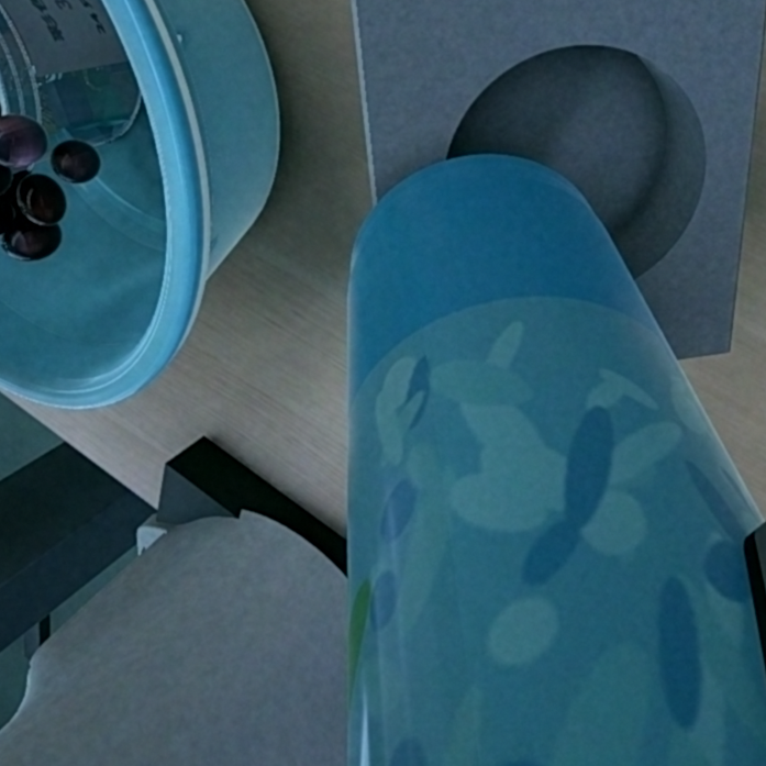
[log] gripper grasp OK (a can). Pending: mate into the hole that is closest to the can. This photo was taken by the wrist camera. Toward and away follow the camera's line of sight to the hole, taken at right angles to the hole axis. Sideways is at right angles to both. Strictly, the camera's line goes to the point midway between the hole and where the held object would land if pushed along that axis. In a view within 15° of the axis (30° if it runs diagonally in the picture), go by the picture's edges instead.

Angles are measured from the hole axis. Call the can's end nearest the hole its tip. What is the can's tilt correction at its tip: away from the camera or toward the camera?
The tip needs 6° away from the camera.

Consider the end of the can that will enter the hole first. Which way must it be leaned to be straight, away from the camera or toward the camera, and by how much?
Away from the camera, 6°

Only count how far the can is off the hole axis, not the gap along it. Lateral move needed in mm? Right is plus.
26 mm

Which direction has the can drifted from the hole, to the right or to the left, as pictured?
It has drifted to the left.

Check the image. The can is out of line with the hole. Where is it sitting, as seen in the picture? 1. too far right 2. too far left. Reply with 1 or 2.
2

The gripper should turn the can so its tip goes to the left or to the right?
So the tip goes to the left.

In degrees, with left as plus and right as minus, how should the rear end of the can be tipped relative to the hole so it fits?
-3°

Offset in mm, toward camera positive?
-5 mm

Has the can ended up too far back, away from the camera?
Yes

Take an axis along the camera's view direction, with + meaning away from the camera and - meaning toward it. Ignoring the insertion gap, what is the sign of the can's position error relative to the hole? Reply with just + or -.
+
